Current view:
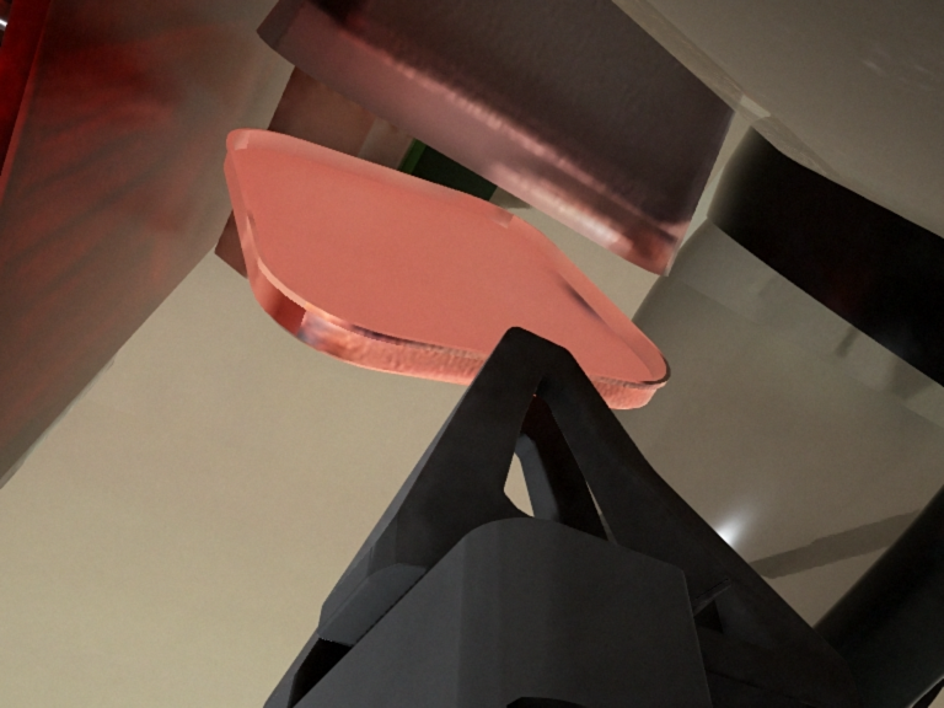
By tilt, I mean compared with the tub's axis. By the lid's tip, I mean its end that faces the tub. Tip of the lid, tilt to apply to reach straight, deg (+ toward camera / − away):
-2°
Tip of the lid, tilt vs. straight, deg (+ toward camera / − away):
2°
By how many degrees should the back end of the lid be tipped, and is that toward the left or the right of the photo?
6°, toward the left.
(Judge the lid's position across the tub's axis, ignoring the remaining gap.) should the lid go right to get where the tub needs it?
no
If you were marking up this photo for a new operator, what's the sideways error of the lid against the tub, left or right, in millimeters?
Right, 7.8 mm
